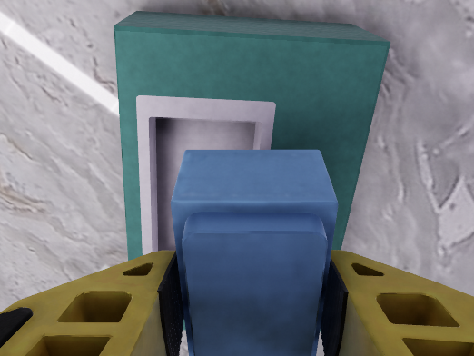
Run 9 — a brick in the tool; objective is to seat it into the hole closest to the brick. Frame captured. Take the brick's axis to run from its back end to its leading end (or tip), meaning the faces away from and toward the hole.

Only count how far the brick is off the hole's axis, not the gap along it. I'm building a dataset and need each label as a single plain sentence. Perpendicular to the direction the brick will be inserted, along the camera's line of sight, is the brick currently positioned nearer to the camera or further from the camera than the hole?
It is positioned nearer to the camera.

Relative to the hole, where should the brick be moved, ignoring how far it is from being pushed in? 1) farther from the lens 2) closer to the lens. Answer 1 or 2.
1

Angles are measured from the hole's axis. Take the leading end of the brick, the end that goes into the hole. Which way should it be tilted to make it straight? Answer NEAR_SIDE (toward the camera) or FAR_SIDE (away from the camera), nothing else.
FAR_SIDE

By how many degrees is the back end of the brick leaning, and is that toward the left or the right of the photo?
4°, toward the left.

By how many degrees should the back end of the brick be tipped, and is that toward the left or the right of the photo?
4°, toward the right.

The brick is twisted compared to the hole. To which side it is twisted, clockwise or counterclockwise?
Counterclockwise

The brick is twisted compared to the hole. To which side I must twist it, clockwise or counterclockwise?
Clockwise

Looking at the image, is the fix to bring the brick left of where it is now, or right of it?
The fix is to bring it left.

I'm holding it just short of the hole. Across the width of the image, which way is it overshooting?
To the right.
